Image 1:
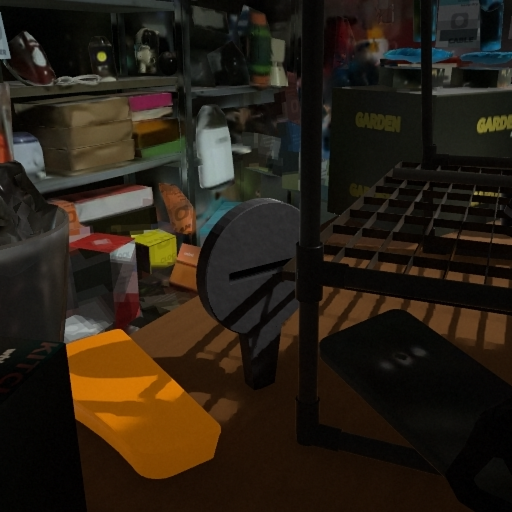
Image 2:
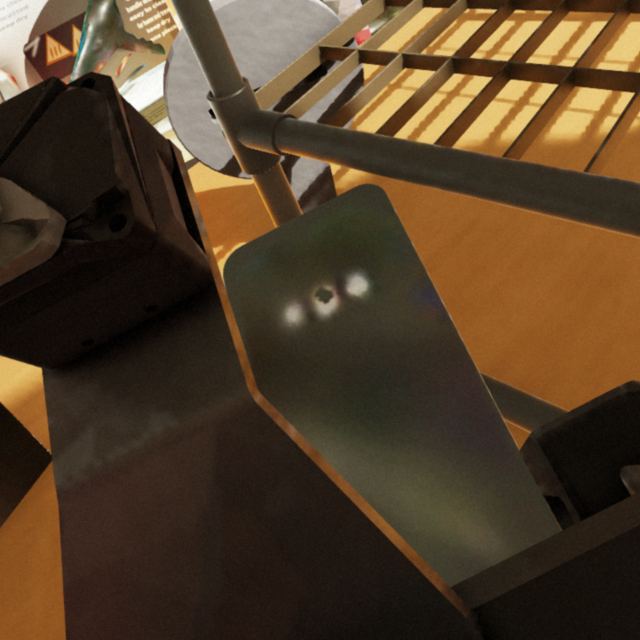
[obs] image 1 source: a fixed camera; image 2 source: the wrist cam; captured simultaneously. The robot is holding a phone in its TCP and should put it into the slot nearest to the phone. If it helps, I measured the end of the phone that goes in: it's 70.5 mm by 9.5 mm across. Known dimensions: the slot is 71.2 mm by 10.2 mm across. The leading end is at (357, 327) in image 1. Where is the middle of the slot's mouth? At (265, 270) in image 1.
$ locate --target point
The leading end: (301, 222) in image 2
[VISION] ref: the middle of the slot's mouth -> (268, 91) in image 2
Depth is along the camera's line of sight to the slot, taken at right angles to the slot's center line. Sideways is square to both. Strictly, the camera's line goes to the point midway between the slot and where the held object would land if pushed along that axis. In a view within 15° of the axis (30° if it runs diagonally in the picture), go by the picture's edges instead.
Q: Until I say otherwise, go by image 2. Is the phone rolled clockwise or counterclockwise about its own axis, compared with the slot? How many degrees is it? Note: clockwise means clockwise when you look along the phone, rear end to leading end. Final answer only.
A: counterclockwise, 8°
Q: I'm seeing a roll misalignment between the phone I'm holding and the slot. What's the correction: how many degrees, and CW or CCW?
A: 8° CW
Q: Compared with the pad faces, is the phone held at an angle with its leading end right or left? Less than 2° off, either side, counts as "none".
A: none
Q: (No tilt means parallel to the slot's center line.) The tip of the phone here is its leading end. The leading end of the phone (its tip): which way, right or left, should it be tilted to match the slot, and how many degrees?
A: Left, 5°
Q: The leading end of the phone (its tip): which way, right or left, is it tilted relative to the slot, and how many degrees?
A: Right, 5°
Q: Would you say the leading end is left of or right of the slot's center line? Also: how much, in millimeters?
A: left, 14.7 mm
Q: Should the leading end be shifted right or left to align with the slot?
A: right
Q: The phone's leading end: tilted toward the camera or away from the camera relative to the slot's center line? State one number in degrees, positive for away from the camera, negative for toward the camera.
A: -8
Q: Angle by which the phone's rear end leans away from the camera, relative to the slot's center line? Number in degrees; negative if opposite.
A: +8
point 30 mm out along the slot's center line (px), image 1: (288, 281)
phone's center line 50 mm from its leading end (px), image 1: (412, 372)
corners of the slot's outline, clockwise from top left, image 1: (229, 273), (299, 255), (299, 267), (229, 285)
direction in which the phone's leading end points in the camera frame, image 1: [-0.50, -0.43, 0.75]
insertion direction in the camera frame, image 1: [-0.58, -0.28, 0.77]
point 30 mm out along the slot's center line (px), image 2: (281, 114)
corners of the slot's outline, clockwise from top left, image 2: (207, 110), (323, 58), (328, 73), (214, 125)
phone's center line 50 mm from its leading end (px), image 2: (336, 326)
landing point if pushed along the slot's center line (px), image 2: (243, 100)
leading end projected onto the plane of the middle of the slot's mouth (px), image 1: (250, 272)
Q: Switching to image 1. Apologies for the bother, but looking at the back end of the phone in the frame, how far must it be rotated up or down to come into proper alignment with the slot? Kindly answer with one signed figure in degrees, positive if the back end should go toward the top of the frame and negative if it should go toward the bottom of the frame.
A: +10°
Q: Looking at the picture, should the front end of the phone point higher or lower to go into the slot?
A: lower
